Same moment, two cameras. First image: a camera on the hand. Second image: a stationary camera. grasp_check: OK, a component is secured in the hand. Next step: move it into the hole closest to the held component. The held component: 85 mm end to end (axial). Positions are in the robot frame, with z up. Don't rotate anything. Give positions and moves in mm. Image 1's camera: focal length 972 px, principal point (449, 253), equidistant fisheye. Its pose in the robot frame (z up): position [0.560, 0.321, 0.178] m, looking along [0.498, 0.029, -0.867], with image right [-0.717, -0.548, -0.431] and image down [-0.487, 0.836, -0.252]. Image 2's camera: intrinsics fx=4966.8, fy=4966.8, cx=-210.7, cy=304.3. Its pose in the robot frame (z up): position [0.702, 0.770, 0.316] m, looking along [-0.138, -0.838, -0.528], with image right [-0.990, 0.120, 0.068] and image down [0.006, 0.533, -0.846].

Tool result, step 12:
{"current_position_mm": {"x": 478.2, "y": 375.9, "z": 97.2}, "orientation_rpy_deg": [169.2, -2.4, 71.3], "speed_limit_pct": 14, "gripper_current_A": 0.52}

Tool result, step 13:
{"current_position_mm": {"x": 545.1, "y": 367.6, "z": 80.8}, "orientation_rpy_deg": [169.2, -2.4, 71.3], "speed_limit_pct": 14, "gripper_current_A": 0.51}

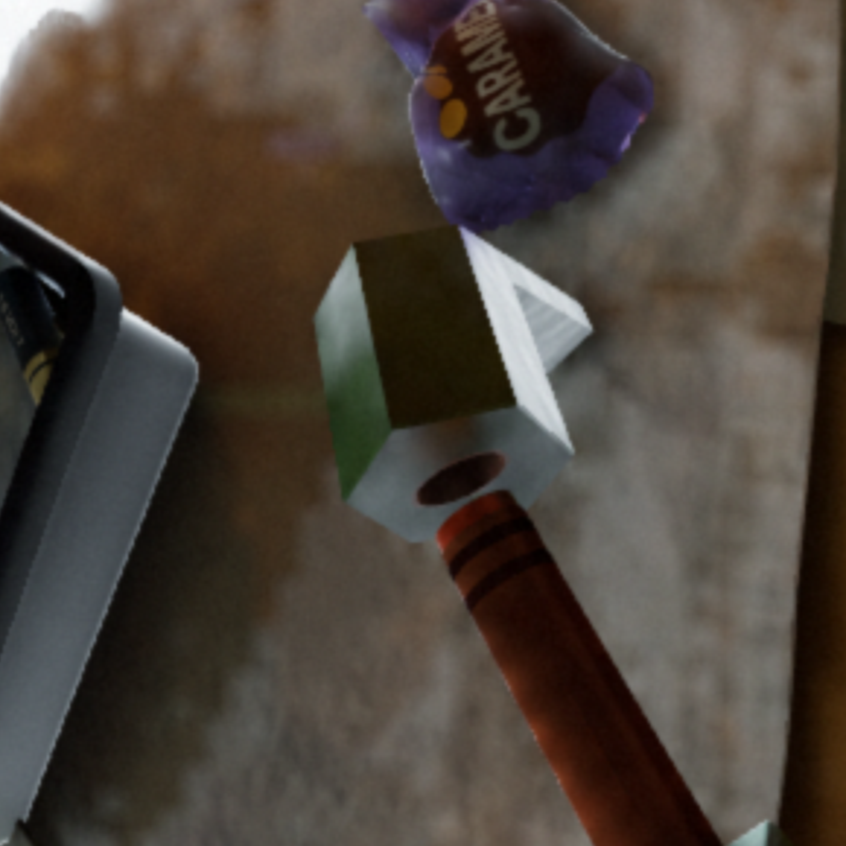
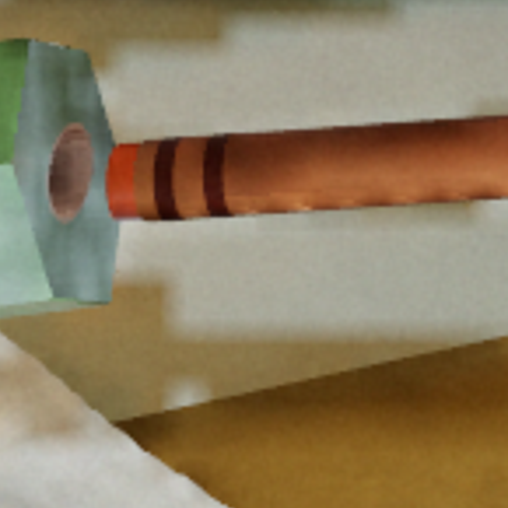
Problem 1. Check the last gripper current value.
0.51 A
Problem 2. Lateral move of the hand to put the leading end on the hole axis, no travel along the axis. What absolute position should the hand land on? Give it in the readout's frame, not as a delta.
{"x": 545.5, "y": 366.9, "z": 82.3}
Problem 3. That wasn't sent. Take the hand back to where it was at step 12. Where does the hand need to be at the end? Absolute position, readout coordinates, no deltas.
{"x": 478.2, "y": 375.9, "z": 97.2}
